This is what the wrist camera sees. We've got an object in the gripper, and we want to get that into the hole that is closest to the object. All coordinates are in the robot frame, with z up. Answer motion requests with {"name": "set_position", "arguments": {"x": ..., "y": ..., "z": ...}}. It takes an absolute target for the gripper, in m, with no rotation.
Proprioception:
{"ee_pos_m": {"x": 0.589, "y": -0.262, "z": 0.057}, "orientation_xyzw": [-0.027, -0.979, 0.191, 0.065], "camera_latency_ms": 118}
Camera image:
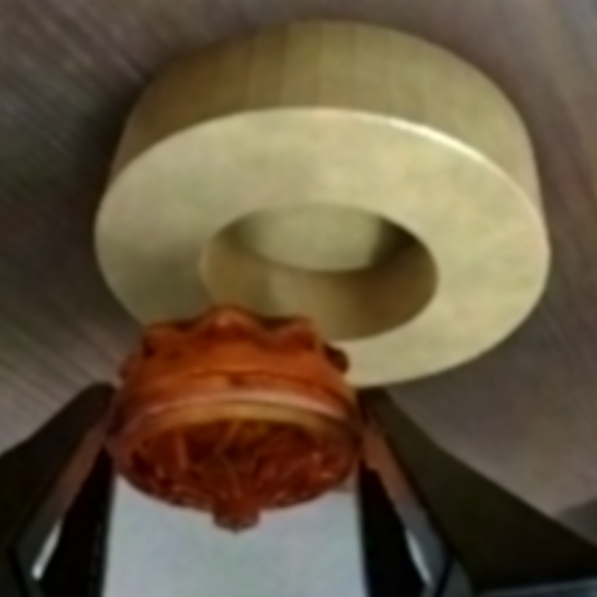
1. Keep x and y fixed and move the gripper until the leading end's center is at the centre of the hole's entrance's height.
{"name": "set_position", "arguments": {"x": 0.589, "y": -0.262, "z": 0.036}}

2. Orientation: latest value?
[-0.027, -0.979, 0.191, 0.065]
